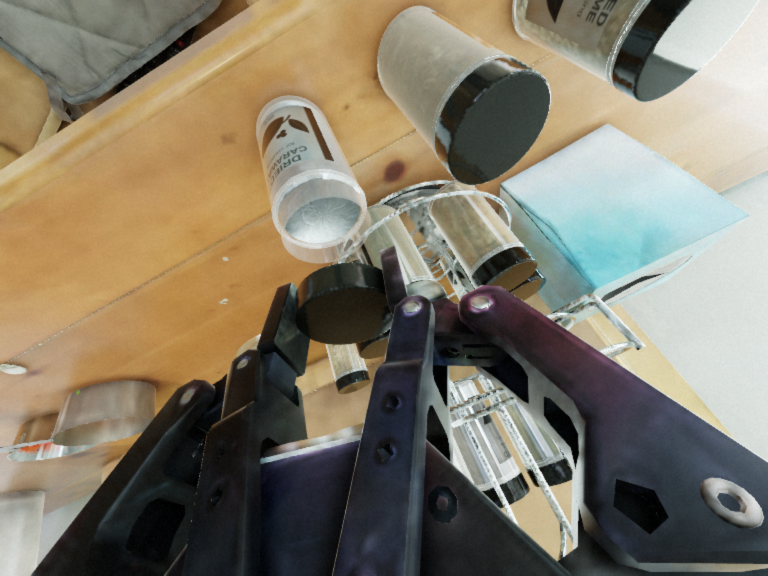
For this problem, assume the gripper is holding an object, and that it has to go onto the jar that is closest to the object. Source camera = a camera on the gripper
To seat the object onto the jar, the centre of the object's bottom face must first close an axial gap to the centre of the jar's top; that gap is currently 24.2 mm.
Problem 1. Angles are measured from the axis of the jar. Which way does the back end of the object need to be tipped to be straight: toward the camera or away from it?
The back end needs to be tipped away from the camera.
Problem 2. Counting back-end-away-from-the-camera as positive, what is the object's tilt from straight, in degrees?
-6 degrees
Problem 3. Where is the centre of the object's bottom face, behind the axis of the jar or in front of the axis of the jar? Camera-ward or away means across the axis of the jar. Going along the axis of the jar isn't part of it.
behind
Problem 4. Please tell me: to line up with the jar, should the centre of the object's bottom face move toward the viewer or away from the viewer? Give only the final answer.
toward
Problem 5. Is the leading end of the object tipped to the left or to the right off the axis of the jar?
right
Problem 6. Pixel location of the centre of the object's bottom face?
(346, 296)
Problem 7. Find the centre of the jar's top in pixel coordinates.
(328, 233)
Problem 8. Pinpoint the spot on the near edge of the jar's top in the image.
(316, 196)
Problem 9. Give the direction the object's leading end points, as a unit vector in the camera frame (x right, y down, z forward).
[-0.18, -0.77, 0.61]
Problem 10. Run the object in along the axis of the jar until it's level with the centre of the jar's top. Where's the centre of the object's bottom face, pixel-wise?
(333, 257)
